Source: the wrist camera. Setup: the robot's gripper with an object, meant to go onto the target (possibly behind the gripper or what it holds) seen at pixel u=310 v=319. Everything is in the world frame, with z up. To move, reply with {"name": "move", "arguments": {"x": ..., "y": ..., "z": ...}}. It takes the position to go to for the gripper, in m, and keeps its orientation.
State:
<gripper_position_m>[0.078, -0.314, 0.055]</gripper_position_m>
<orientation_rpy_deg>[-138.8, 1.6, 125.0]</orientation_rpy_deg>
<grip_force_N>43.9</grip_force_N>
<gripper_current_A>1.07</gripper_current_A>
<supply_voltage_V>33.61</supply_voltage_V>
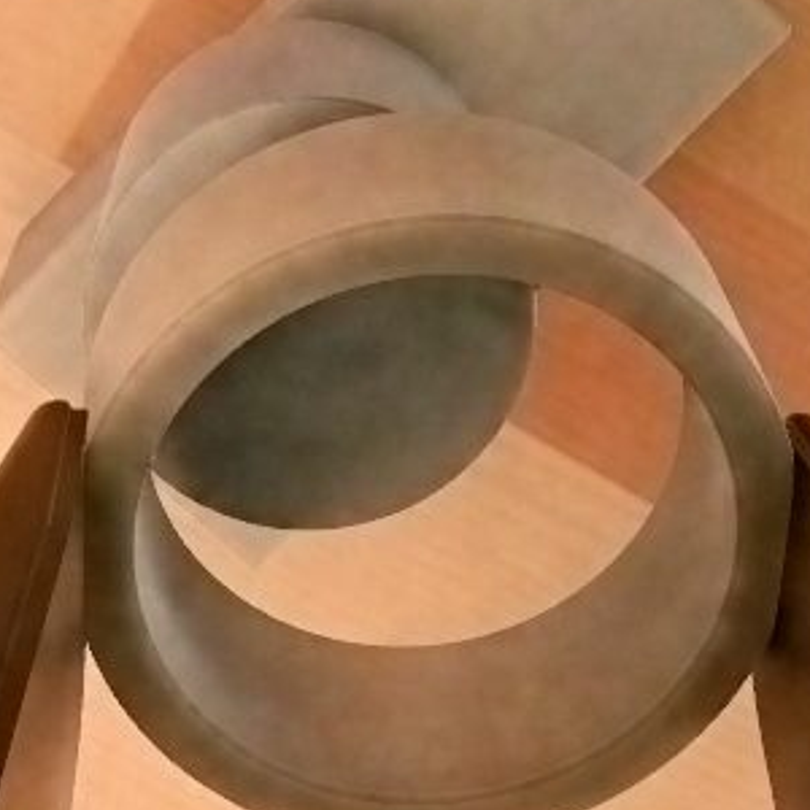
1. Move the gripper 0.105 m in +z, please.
{"name": "move", "arguments": {"x": 0.078, "y": -0.314, "z": 0.160}}
